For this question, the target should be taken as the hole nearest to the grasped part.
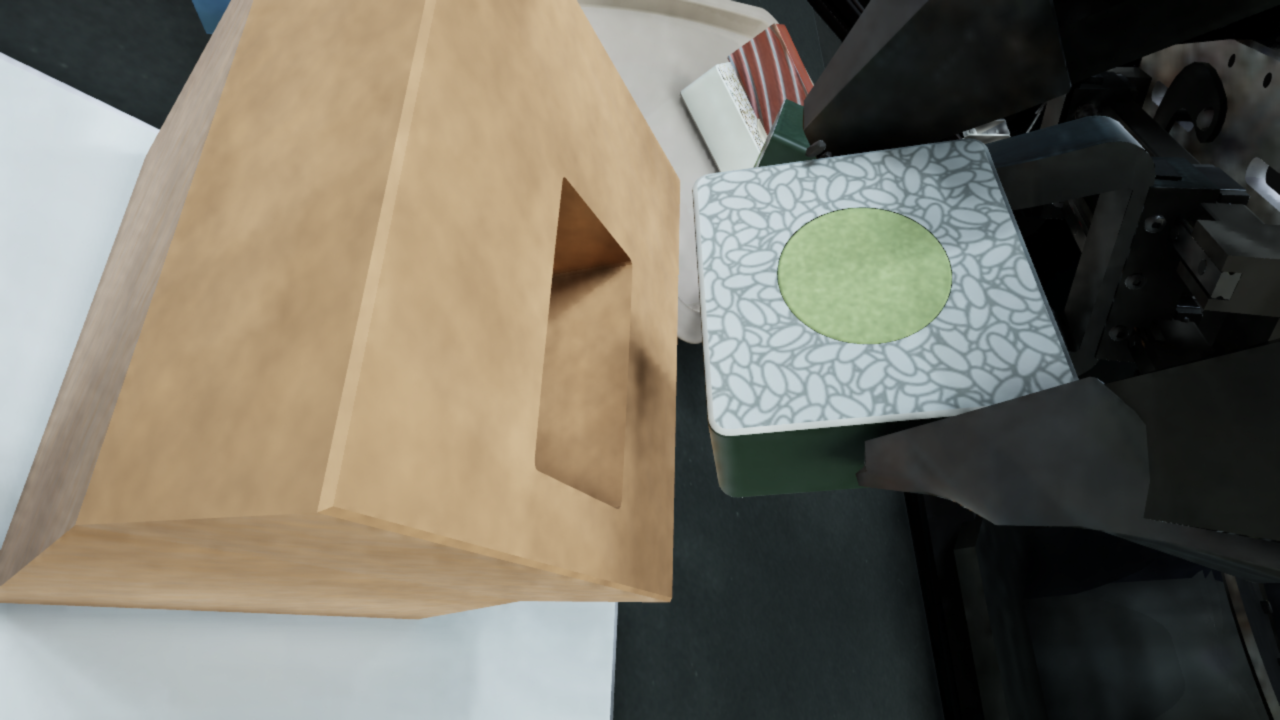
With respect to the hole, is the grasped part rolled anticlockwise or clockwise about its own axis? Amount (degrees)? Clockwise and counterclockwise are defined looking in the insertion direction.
5.7° clockwise
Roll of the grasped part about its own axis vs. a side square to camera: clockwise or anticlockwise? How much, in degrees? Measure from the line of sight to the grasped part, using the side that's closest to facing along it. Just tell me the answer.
31.3° clockwise
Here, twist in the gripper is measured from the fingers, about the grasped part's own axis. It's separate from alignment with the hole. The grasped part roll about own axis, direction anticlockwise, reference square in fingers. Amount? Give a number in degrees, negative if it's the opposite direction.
-5.0
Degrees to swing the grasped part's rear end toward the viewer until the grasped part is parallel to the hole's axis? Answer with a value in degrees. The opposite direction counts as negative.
14.1
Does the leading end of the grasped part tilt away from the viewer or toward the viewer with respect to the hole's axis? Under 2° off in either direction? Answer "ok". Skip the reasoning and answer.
Toward
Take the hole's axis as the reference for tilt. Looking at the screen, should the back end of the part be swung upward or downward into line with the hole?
upward
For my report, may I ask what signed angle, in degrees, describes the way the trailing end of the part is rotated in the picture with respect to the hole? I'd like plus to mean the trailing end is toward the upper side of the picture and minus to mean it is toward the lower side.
-2.4°
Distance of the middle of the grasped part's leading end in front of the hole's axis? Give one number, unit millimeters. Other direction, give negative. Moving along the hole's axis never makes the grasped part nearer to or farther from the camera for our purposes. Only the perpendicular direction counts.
2
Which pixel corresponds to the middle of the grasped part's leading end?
[705, 336]
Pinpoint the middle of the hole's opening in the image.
[592, 346]
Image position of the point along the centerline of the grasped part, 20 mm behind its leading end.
[866, 321]
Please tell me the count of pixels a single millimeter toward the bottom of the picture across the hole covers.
7.2
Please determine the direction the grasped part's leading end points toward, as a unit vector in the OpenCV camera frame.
[-0.99, 0.09, 0.13]
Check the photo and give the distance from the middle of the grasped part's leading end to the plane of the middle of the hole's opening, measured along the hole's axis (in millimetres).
17
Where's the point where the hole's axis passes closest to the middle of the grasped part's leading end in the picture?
[708, 330]
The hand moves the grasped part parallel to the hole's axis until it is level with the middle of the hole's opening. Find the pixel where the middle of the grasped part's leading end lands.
[587, 352]
